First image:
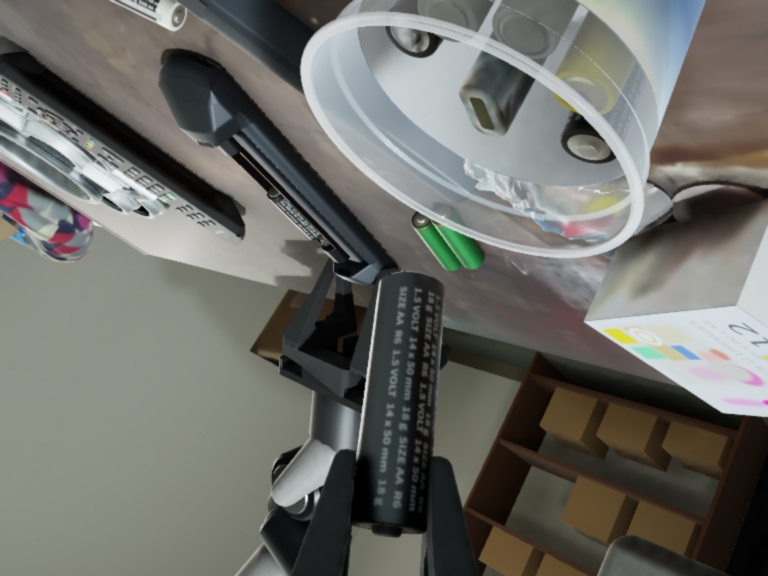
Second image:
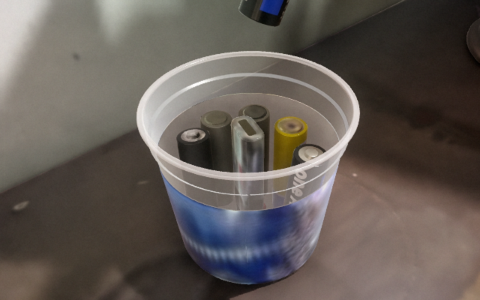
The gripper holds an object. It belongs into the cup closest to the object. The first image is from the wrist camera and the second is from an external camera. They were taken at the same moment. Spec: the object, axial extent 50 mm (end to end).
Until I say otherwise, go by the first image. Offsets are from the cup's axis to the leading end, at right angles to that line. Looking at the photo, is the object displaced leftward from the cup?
No
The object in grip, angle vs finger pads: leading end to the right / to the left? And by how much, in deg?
Right, 2°
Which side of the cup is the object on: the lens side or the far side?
the lens side
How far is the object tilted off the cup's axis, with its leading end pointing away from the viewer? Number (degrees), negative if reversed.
13
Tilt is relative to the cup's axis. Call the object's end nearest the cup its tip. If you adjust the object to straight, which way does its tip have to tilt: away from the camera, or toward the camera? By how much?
Toward the camera, 13 degrees
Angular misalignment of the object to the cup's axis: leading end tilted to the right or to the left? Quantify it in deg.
Left, 20°
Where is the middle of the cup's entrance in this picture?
(459, 158)
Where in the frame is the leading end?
(412, 284)
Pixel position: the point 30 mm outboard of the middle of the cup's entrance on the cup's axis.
(397, 271)
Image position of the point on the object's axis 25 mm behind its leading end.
(400, 399)
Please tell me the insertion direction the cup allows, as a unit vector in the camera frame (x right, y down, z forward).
[0.47, -0.85, 0.25]
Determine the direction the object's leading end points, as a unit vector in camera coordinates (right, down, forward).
[0.11, -0.89, 0.44]
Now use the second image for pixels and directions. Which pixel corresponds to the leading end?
(258, 18)
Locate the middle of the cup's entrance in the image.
(247, 101)
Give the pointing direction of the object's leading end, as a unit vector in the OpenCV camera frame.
[-0.34, 0.81, 0.48]
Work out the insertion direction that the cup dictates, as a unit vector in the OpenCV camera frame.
[0.03, 0.76, 0.65]
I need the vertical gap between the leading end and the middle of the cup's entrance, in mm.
31.4 mm
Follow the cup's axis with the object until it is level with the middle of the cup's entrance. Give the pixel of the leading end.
(258, 100)
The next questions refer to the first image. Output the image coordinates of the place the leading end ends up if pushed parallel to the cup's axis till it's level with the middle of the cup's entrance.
(476, 165)
